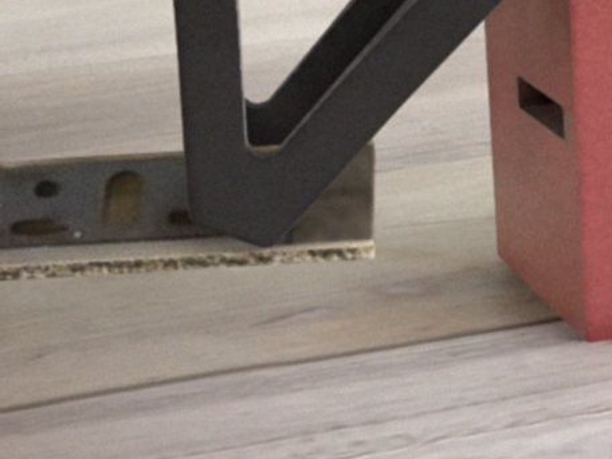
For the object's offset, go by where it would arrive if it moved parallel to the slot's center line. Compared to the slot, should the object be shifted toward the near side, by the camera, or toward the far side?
Toward the far side, 3.2 mm.

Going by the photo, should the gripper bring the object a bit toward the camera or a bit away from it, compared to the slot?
A bit away from the camera, 3.2 mm.

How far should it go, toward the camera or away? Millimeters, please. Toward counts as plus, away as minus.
-3.2 mm

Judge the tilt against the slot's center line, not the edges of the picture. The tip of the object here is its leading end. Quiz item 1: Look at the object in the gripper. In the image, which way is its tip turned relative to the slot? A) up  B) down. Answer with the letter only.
B

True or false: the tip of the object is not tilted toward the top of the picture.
True

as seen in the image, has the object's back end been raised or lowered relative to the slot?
it's been raised.

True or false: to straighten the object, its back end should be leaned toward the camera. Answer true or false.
true

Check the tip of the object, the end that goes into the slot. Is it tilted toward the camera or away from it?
Toward the camera

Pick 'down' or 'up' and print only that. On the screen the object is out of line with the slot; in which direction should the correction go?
up

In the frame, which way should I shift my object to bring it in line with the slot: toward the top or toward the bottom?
top

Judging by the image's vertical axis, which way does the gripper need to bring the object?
Up
